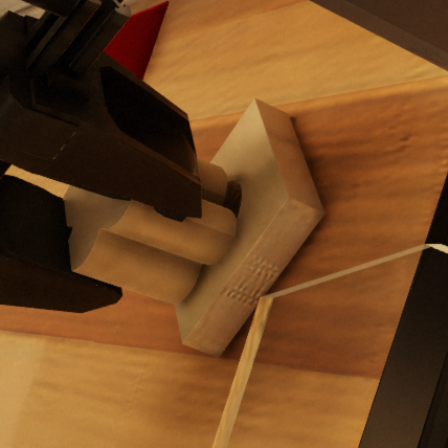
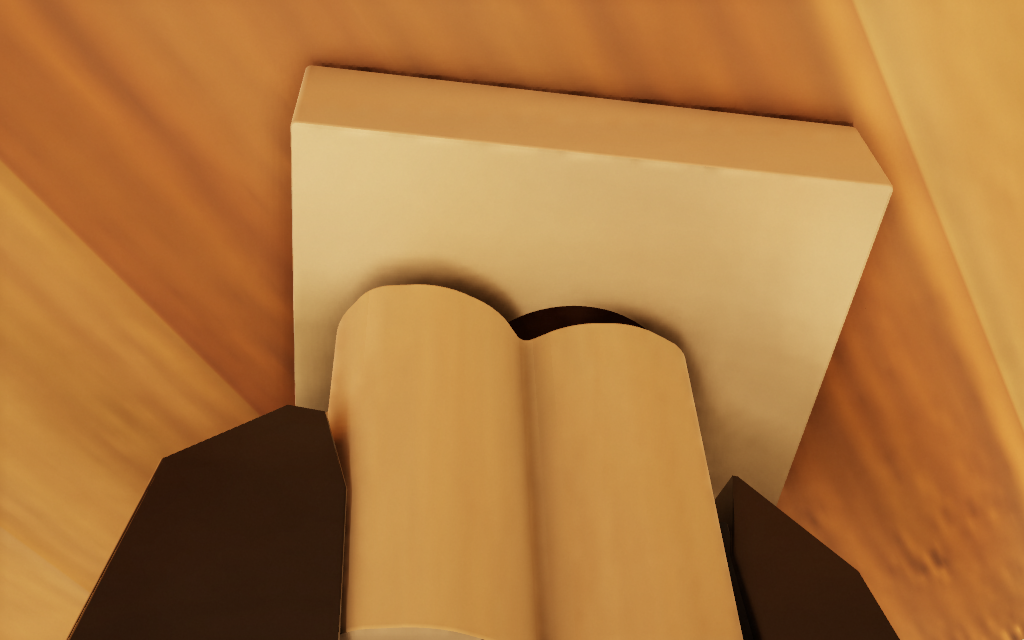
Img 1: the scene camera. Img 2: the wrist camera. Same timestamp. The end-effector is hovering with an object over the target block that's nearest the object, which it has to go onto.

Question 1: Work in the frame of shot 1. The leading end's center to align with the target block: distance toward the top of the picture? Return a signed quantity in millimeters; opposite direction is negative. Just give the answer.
5.6

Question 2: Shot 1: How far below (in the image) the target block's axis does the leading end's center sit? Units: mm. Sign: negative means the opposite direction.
5.6

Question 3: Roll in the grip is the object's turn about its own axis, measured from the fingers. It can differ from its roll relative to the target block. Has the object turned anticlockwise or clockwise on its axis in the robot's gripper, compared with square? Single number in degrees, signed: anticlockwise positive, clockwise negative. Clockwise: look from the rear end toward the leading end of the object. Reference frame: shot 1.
1

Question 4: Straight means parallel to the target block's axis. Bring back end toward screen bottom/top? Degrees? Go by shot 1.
Toward screen top, 3°

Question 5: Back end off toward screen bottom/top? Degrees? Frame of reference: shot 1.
Toward screen bottom, 3°

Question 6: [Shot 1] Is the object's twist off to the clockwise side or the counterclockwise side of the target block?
clockwise

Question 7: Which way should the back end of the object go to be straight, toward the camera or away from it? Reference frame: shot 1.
Away from the camera, by 7°.

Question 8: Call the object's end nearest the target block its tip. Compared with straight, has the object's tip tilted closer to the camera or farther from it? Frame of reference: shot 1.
Farther from the camera.

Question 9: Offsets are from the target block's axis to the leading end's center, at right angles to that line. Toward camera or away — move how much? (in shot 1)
2.1 mm toward the camera.

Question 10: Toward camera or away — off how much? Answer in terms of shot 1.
2.1 mm away from the camera.

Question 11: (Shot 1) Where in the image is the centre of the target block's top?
x=219, y=217

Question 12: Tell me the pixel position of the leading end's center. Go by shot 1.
x=197, y=235

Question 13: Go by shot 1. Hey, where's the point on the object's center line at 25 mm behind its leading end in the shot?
x=100, y=201

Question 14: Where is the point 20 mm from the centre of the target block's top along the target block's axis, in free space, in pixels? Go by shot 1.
x=140, y=183

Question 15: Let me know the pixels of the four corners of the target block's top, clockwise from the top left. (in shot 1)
x=254, y=93, x=288, y=196, x=182, y=349, x=159, y=235

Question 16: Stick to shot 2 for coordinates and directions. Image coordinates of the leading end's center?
x=489, y=412

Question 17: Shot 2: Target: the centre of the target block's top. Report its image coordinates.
x=562, y=391

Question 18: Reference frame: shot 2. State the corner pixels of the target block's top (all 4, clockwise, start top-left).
x=288, y=122, x=908, y=174, x=751, y=578, x=294, y=558

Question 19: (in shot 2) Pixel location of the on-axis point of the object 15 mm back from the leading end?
x=494, y=579

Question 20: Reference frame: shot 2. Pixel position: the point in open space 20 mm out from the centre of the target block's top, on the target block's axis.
x=585, y=592

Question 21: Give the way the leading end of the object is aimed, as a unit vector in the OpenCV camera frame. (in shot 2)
[-0.04, -0.71, 0.70]

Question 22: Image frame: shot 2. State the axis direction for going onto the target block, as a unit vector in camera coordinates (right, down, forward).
[-0.04, -0.61, 0.79]

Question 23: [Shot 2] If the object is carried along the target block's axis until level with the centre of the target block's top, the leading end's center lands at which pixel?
x=488, y=393

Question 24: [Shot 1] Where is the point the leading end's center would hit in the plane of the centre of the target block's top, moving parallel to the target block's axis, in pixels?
x=206, y=239
